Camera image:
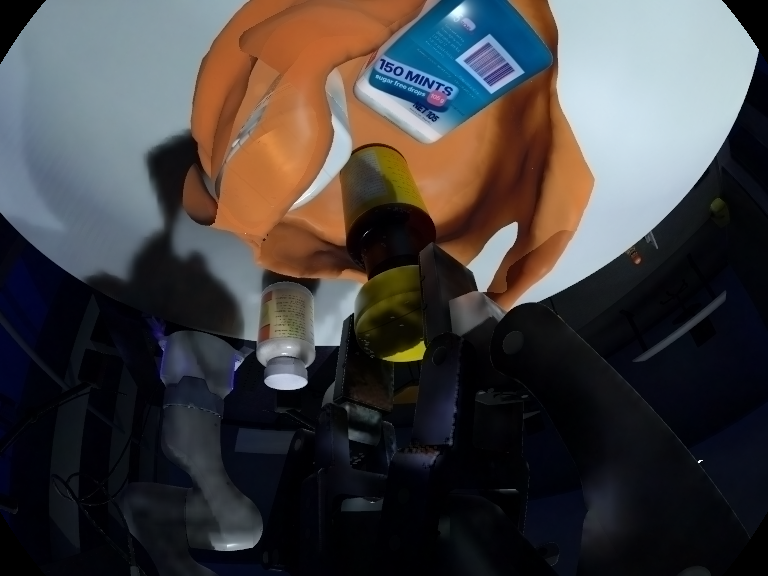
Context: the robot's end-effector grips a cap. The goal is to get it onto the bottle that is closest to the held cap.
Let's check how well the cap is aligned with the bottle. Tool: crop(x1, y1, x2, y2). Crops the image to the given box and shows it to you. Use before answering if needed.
crop(290, 120, 530, 360)
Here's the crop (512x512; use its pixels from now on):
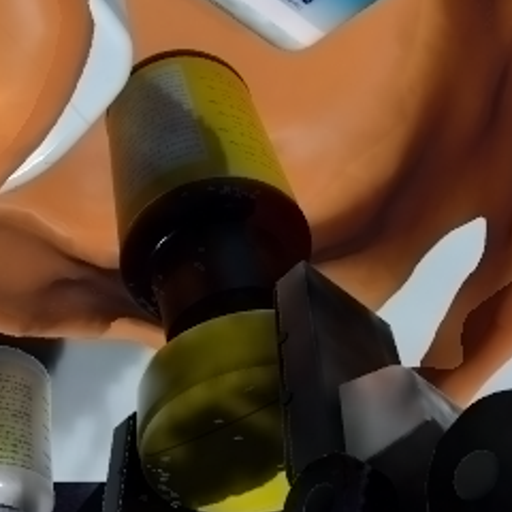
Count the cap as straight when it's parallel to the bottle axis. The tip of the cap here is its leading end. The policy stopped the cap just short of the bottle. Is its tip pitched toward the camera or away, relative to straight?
Its tip is pitched away from the camera.
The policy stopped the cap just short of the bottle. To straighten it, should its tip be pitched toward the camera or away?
Its tip should be pitched toward the camera.
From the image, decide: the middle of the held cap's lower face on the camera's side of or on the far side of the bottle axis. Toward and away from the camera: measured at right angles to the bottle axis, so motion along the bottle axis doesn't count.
camera's side
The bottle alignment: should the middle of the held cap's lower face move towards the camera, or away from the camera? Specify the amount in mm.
away, 21.9 mm
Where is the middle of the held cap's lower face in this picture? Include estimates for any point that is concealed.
(250, 390)
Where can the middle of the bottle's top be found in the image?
(236, 336)
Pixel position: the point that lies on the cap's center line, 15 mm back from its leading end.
(264, 462)
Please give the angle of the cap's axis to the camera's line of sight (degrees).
53°
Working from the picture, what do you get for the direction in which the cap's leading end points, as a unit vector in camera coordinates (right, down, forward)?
[-0.10, -0.75, 0.65]
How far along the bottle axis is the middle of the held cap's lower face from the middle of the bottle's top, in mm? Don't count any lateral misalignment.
30.0 mm
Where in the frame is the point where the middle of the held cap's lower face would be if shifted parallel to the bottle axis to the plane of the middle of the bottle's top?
(220, 272)
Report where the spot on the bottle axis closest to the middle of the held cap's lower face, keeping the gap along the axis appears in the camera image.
(264, 448)
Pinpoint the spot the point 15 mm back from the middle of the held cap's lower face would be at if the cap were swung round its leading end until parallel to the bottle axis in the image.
(268, 464)
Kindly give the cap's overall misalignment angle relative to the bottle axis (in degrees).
4°
